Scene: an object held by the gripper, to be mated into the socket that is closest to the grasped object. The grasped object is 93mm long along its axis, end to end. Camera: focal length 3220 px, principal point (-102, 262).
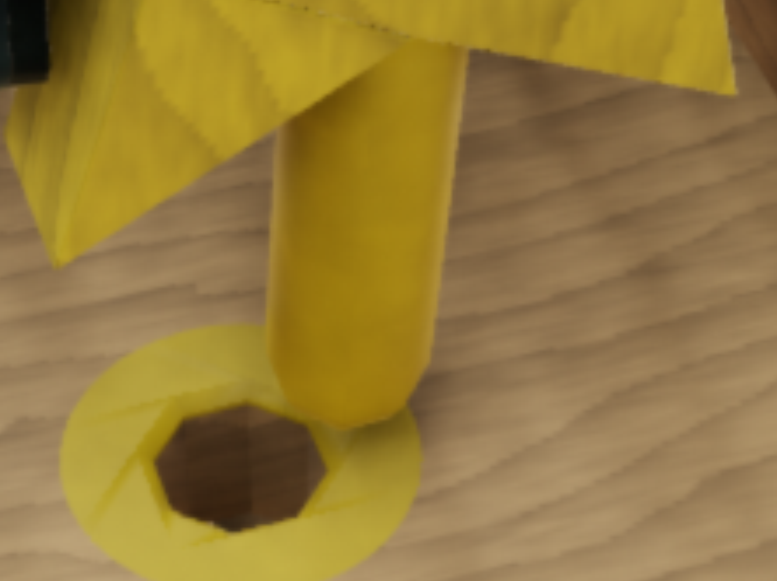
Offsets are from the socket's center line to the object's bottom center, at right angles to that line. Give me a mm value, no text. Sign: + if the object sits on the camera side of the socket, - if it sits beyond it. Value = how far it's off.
-4

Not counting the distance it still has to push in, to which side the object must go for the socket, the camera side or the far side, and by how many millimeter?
To the camera side, 4 mm.

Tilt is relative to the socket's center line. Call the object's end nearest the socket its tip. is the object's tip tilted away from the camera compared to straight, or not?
yes

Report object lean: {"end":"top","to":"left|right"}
{"end":"top","to":"right"}

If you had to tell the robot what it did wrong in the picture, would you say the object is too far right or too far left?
I'd say it's too far right.

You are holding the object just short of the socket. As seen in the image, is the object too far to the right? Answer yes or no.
Yes
